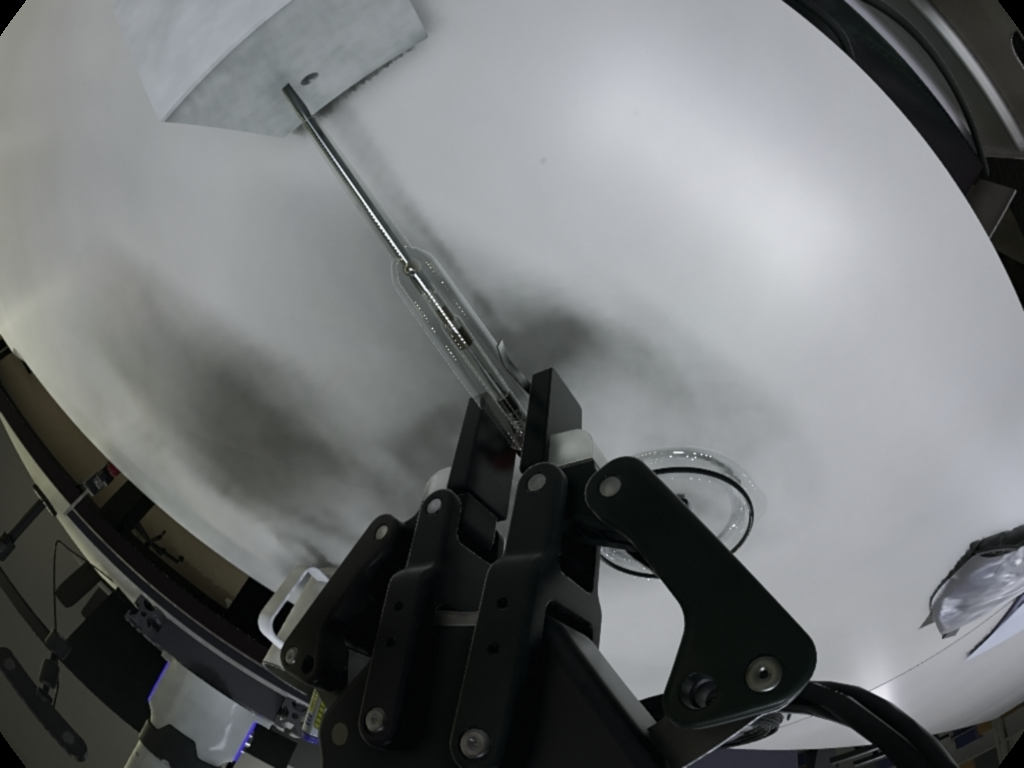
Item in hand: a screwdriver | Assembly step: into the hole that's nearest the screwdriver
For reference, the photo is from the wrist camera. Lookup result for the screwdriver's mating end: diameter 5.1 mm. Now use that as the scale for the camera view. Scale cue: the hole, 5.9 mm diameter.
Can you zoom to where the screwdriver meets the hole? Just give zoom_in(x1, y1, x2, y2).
zoom_in(220, 40, 370, 190)
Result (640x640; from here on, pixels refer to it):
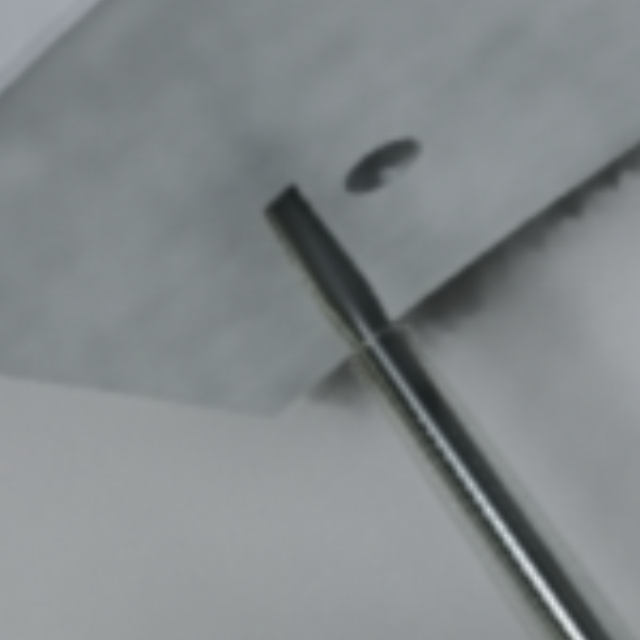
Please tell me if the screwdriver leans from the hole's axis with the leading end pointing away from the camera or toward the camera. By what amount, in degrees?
4° toward
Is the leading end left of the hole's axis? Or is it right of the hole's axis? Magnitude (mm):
7 mm left
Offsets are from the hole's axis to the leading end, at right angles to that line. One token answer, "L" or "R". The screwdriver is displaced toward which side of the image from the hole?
L
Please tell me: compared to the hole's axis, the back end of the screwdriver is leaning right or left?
Right
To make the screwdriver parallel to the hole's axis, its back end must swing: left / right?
Left
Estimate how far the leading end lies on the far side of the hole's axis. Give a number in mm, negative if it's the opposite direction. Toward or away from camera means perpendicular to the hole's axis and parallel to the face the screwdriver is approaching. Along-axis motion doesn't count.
-6
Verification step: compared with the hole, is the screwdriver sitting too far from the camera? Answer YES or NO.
NO
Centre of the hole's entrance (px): [382, 166]
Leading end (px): [277, 198]
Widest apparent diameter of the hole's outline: 88 px
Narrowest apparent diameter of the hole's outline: 36 px
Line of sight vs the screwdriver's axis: 65°
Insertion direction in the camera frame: [-0.49, -0.79, -0.37]
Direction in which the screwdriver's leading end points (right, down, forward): [-0.51, -0.74, -0.43]
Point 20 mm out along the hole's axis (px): [514, 380]
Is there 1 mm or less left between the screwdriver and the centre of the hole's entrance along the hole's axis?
Yes
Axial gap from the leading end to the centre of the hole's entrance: 1 mm
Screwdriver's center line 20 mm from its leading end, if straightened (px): [412, 421]
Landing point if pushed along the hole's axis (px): [273, 191]
